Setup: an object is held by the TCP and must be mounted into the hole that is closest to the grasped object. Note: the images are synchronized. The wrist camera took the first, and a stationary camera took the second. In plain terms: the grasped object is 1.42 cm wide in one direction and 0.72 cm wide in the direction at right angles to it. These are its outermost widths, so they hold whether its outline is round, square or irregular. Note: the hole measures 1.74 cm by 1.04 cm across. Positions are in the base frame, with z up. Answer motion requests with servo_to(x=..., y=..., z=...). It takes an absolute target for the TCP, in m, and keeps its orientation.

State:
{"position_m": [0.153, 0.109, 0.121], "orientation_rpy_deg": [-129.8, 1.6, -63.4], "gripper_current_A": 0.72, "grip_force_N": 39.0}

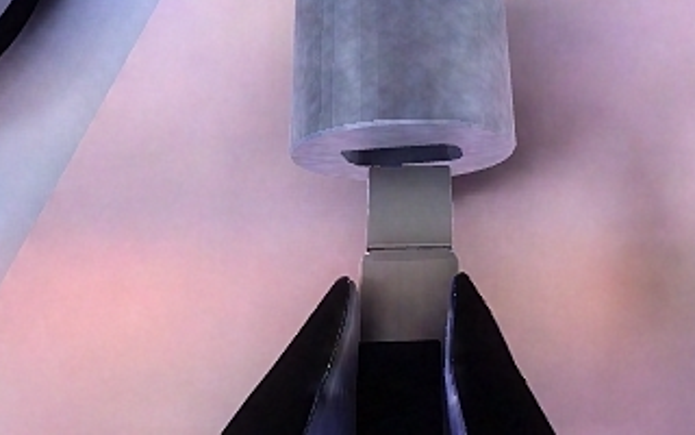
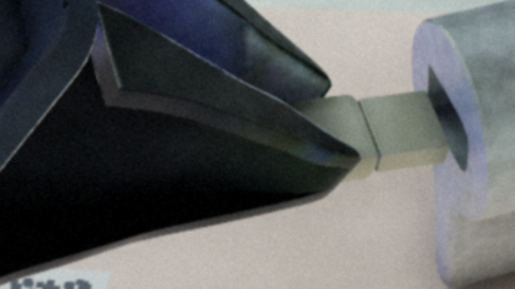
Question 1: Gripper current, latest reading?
0.72 A
